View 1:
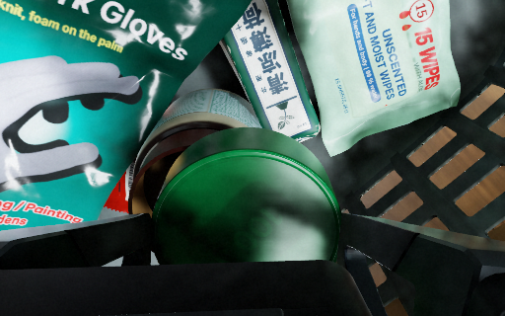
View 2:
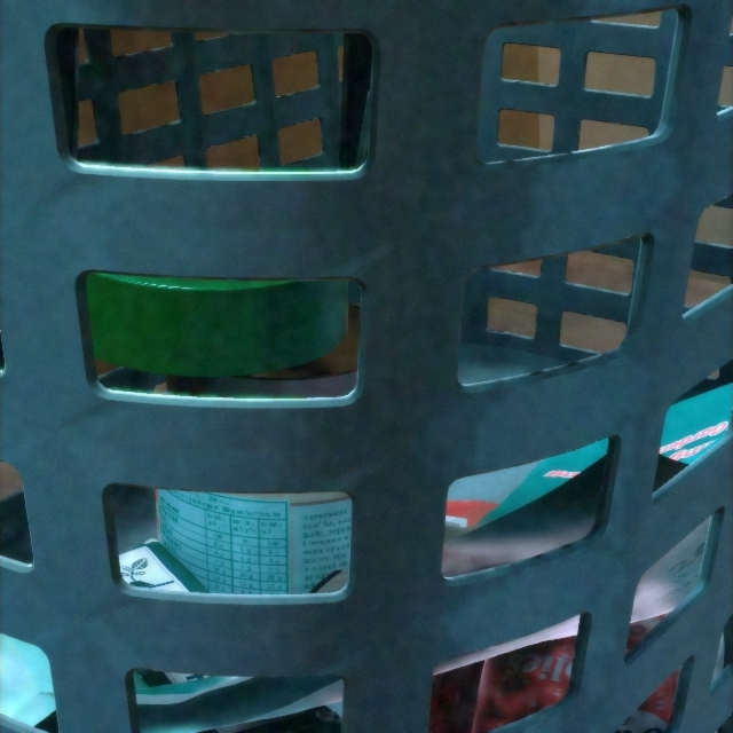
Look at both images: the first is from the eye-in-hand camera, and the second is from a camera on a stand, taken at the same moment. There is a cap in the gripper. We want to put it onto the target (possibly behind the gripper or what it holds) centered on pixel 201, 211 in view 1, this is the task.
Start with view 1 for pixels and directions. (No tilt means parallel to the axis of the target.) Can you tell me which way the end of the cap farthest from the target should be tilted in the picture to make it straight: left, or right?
Right
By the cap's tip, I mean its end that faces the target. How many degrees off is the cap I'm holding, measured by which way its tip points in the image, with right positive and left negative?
2°
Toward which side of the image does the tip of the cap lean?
Right
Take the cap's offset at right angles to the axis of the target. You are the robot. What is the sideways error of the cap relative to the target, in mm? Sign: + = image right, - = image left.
+18.5 mm
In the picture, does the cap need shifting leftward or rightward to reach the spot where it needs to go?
It needs shifting leftward.
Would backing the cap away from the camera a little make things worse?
No
